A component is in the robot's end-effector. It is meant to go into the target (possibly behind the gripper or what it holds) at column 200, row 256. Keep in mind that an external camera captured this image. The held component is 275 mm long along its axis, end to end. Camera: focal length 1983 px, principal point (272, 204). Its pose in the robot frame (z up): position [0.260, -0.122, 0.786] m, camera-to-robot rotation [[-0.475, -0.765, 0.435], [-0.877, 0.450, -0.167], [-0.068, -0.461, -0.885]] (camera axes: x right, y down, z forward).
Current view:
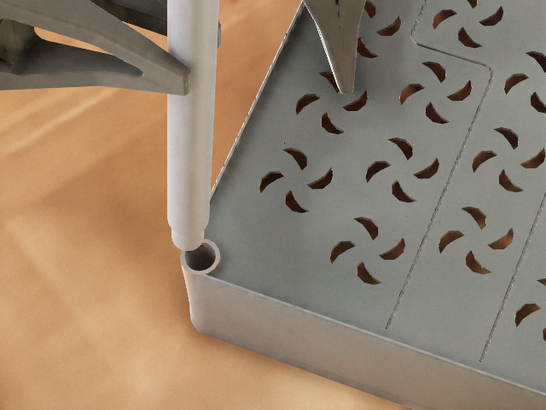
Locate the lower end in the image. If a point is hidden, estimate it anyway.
(187, 236)
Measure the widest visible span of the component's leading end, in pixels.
32 px
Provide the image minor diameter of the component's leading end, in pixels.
29 px
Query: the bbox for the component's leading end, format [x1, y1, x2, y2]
[171, 221, 203, 250]
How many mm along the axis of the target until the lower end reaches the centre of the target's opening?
37.0 mm
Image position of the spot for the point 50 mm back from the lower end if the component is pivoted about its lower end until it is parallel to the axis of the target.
(173, 175)
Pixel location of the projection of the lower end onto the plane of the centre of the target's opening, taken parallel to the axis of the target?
(197, 276)
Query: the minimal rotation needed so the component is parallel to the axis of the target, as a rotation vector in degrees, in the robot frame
[-5, 6, 0]
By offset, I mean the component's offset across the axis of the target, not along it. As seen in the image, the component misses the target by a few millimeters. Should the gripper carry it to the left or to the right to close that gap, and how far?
To the right, 2.9 mm
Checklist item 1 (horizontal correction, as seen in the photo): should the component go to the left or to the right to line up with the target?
Right
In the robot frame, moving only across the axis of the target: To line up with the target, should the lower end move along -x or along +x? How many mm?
+x, 7.6 mm
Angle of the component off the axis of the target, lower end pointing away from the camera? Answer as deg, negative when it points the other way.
4
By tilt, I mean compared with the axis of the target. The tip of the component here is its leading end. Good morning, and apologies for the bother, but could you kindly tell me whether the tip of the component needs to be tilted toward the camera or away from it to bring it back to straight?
Toward
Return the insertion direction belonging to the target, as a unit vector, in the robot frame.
[0.00, 0.00, -1.00]
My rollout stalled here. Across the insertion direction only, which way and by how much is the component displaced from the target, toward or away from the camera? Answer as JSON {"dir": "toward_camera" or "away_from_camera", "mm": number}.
{"dir": "toward_camera", "mm": 8.7}
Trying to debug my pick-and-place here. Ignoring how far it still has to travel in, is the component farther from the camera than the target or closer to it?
Closer
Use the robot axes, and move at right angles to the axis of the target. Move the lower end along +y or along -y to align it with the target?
-y
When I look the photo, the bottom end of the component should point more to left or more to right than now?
right
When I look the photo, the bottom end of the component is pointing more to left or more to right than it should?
left
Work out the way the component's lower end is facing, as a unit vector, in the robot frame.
[0.10, 0.08, -0.99]
